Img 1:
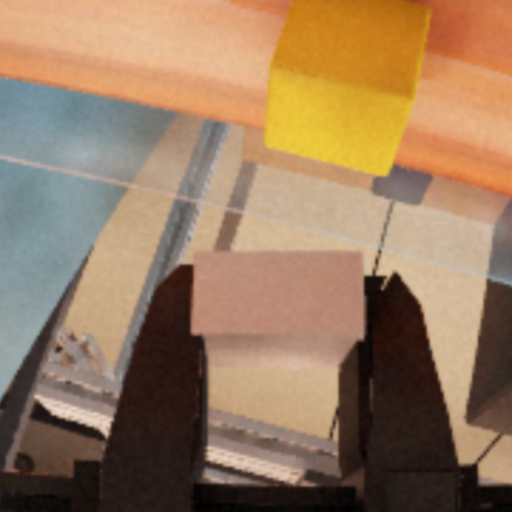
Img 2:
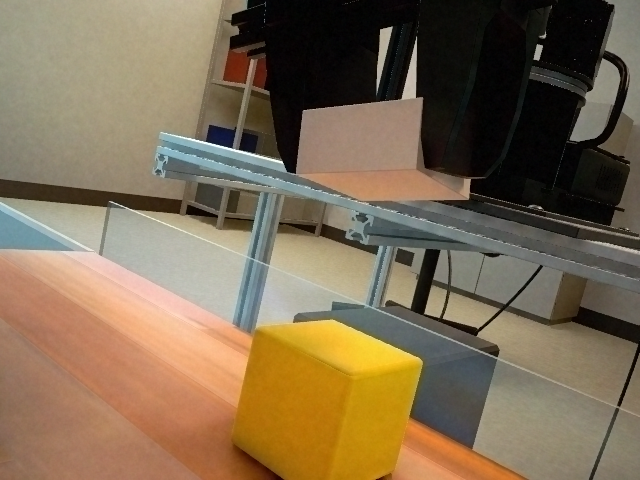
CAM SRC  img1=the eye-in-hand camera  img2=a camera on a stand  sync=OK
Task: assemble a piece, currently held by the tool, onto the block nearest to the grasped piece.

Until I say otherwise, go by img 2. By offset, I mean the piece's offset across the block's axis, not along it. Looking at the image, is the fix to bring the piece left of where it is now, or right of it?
The fix is to bring it left.

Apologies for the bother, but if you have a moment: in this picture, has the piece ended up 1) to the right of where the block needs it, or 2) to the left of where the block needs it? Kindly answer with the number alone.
1

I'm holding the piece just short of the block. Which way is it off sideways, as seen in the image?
Right.

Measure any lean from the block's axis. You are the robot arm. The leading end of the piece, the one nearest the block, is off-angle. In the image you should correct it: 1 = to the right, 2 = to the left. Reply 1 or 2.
2

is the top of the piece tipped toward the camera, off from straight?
no
